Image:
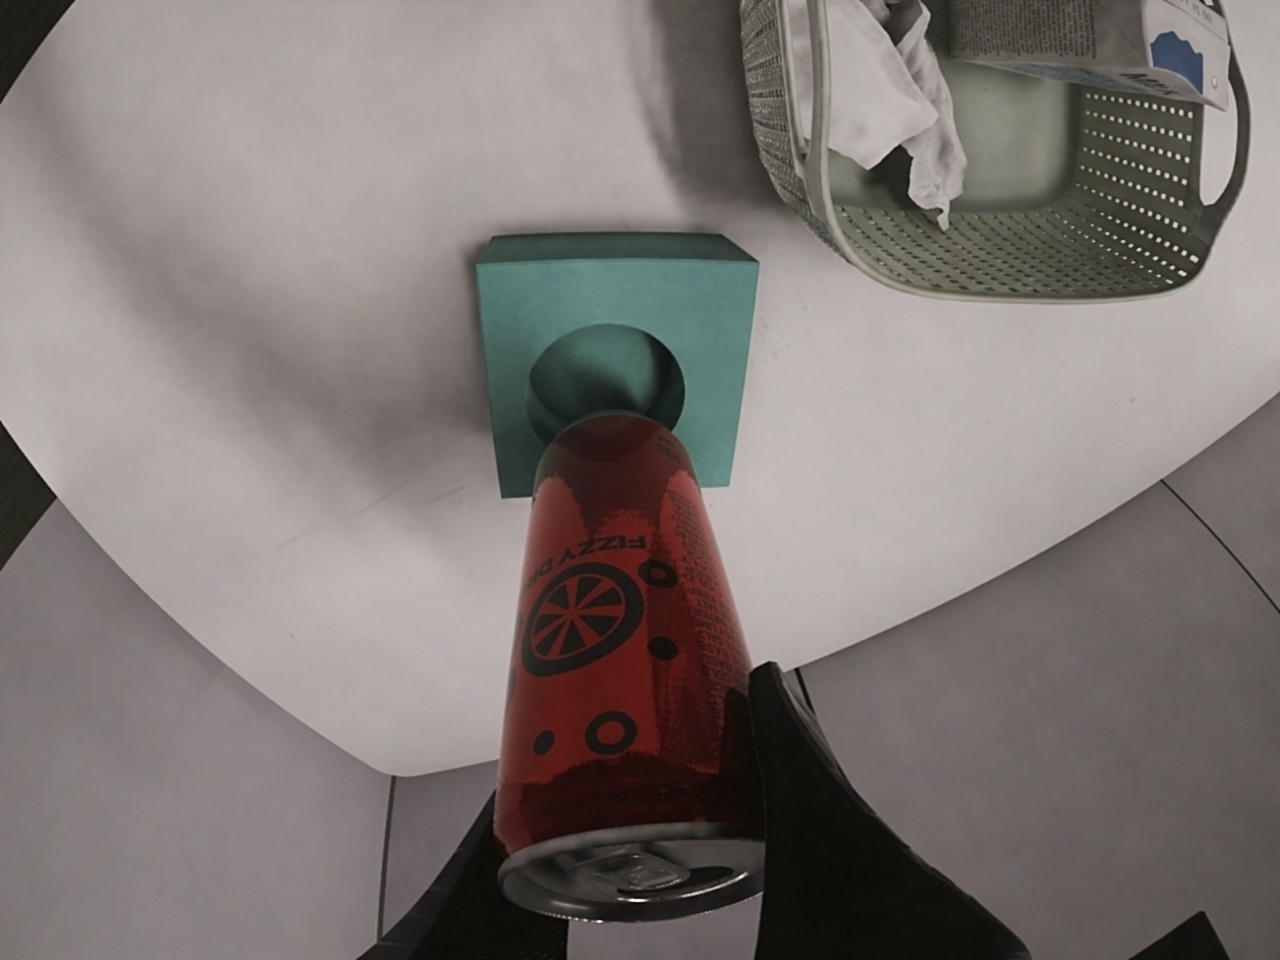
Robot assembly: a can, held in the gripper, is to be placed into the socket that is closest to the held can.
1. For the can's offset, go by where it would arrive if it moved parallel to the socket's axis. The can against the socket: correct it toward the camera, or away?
toward the camera
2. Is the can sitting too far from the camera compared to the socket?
Yes
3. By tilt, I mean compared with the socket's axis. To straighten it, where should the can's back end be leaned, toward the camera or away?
It should be leaned away from the camera.
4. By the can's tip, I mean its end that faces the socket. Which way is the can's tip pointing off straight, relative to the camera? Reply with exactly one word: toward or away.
away
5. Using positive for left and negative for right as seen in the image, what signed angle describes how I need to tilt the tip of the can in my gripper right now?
3°
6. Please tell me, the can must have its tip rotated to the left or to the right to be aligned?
To the left.
